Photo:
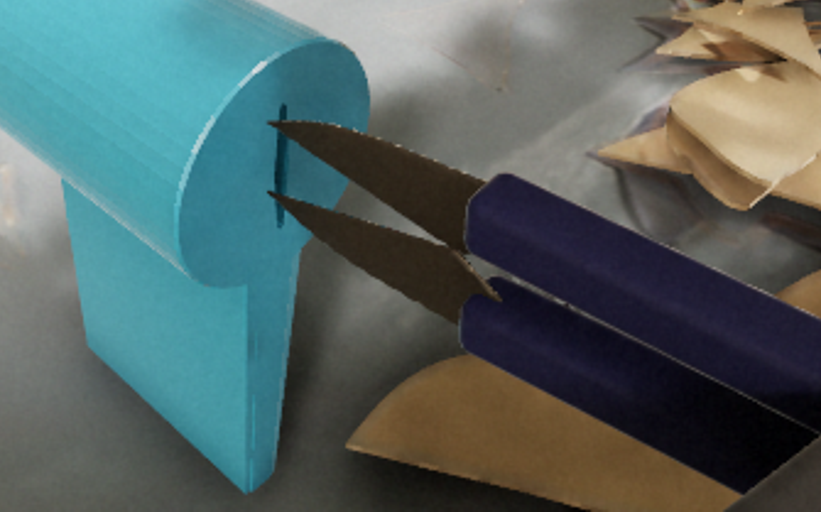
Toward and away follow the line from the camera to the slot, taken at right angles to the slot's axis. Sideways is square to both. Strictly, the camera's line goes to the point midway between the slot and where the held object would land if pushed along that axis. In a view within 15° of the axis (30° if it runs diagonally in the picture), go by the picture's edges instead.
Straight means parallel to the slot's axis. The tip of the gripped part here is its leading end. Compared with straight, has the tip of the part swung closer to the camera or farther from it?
farther
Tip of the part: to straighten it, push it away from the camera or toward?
Toward
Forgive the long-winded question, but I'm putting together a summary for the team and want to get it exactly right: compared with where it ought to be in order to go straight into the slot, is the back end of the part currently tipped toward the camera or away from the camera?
Toward
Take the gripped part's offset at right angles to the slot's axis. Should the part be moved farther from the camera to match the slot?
Yes
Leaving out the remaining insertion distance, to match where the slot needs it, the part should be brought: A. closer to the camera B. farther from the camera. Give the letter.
B
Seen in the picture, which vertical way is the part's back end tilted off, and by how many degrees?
Up, 4.3°
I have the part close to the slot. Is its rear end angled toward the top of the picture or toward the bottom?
Top
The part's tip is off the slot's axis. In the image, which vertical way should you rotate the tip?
Up
